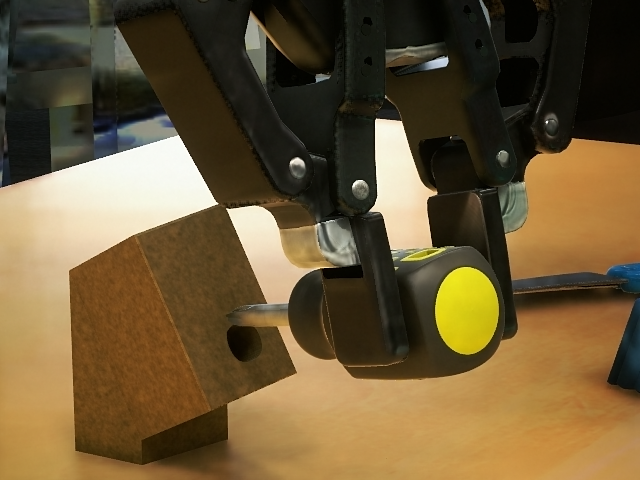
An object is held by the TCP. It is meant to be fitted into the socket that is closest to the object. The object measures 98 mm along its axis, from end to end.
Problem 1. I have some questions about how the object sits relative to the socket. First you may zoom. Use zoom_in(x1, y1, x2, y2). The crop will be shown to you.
zoom_in(110, 210, 350, 450)
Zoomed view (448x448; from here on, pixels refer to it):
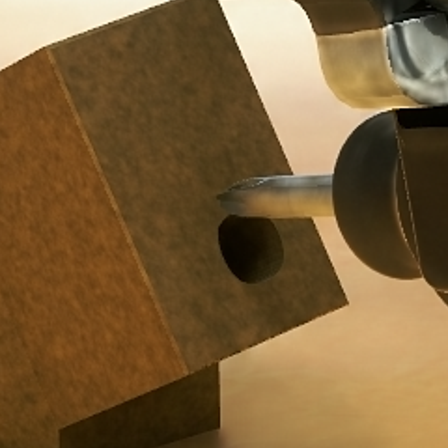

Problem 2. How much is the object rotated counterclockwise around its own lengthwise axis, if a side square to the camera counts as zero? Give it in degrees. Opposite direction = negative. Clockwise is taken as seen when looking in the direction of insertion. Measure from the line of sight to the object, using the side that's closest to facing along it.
28

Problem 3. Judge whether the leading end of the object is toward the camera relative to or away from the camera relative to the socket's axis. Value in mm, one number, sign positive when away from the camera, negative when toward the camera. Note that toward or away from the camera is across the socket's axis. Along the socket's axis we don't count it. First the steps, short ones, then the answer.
Leading end at (223, 198), socket at (250, 245)
Gap along the axis ≈ 10.4 mm
Pushed straight in, it lands at (185, 216)
Its miss has a component of 46.7 px toward the camera
Scale that way ≈ 5.31 px/mm
Offset = 46.7 / 5.31 = 8.8 mm
Answer: -8.8

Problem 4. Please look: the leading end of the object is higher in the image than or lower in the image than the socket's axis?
higher

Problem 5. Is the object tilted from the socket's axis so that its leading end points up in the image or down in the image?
up

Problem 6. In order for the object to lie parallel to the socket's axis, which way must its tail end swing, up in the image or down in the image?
up

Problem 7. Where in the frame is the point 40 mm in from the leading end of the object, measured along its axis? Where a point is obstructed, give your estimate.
(393, 194)

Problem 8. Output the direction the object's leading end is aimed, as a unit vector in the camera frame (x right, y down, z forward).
[-0.63, 0.04, 0.78]
